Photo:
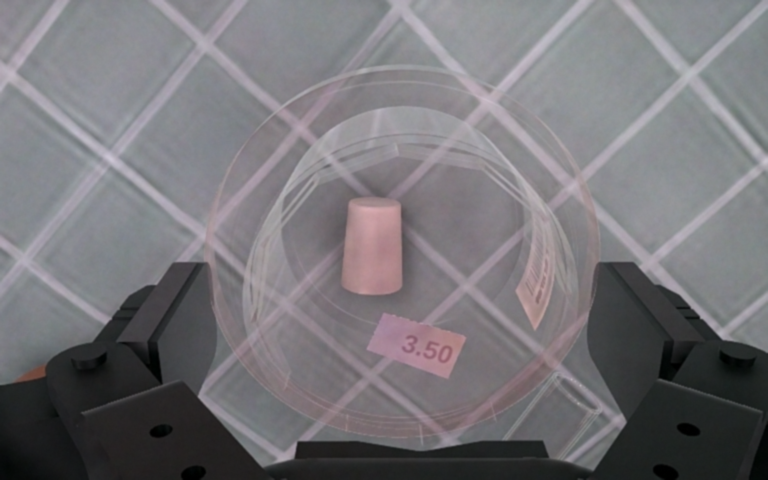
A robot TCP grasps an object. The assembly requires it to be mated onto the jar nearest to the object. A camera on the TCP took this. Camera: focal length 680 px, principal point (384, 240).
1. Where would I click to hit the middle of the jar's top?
(410, 309)
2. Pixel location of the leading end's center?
(401, 255)
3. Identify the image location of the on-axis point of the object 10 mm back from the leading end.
(402, 273)
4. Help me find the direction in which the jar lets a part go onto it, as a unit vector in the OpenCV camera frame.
[-0.01, -0.32, 0.95]
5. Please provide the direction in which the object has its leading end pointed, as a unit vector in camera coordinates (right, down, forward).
[-0.01, -0.35, 0.94]
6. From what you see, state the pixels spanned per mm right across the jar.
4.3
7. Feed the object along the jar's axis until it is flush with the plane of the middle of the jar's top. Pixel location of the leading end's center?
(400, 250)
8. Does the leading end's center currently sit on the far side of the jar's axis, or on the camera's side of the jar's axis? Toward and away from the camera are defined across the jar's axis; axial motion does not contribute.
Camera's side
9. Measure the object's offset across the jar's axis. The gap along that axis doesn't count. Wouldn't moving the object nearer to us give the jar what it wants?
No
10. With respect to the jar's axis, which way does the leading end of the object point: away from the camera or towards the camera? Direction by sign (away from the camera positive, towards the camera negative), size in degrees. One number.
-1
